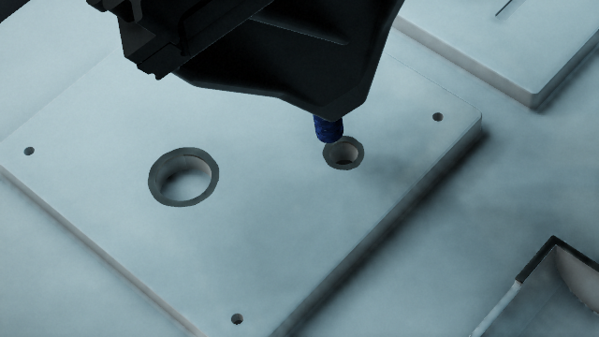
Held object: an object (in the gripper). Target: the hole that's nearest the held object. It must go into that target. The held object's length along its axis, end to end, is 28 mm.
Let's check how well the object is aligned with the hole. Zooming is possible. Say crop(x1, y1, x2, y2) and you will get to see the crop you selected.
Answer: crop(270, 80, 380, 190)
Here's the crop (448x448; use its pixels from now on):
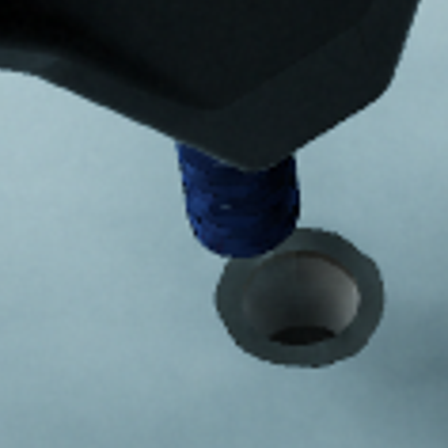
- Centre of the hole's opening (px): [300, 297]
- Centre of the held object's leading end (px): [244, 212]
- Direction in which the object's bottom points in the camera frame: [0.11, 0.54, 0.83]
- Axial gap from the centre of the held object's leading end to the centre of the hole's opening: 12 mm
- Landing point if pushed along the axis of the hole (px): [251, 310]

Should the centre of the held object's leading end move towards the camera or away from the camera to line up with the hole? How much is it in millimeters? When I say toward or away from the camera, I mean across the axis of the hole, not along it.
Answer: Away, 1 mm
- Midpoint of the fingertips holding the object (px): [295, 32]
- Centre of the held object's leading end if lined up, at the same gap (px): [294, 198]
